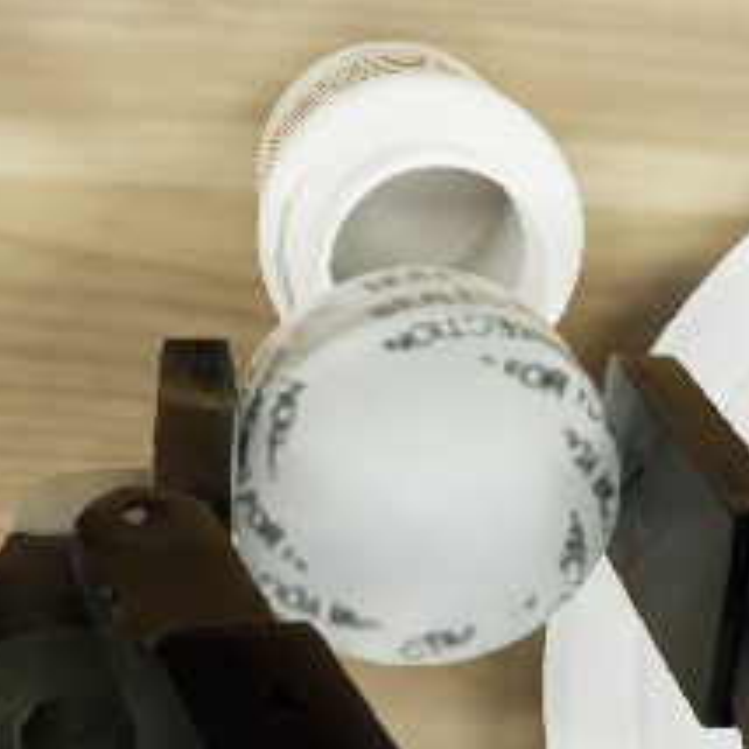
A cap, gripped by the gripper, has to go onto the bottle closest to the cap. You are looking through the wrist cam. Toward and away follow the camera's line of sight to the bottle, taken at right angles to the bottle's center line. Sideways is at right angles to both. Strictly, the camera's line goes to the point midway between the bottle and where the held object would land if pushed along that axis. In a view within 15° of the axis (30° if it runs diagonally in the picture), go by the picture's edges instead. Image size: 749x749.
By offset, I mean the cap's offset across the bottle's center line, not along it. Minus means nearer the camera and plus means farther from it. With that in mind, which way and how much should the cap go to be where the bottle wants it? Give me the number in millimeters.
-6.9 mm
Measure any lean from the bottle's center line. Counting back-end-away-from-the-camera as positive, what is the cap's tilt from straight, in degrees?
8 degrees
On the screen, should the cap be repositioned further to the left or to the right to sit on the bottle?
It should be repositioned further to the right.
